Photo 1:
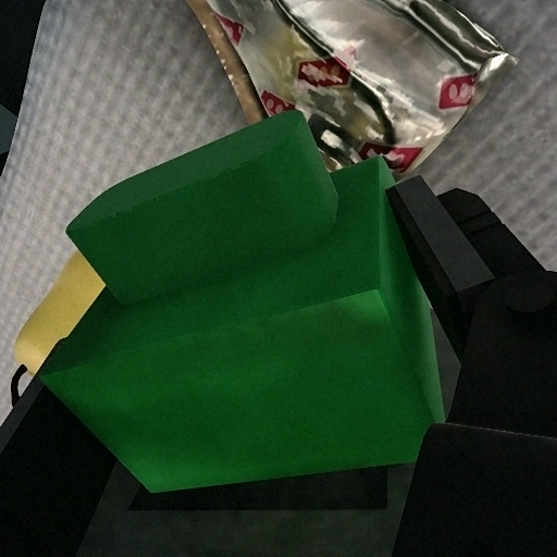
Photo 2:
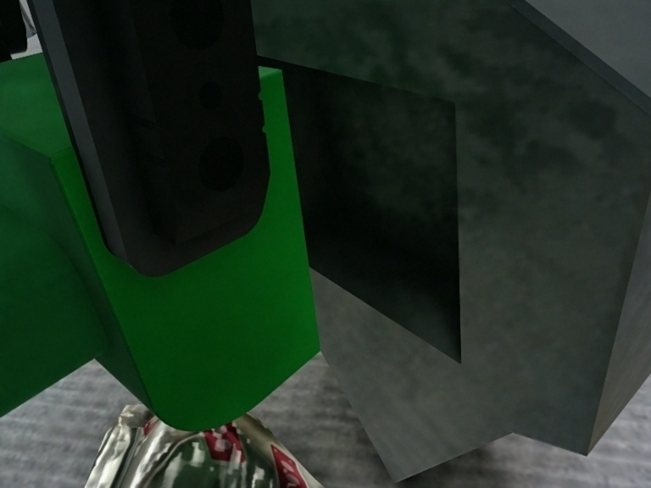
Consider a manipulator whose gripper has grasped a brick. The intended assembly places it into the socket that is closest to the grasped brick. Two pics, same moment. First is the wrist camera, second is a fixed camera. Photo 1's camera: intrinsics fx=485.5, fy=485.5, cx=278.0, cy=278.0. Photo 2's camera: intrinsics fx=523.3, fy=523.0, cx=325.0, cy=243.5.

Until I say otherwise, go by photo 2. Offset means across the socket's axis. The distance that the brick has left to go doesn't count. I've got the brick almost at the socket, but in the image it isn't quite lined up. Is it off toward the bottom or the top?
top
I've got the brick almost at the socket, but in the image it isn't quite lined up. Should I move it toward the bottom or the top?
bottom
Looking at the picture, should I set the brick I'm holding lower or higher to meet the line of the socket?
lower
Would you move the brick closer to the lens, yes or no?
Yes
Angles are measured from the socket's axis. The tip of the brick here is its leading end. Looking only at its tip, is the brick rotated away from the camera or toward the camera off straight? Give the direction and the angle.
Away from the camera, 10°
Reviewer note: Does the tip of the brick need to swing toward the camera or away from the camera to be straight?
The tip needs to swing 10° toward the camera.
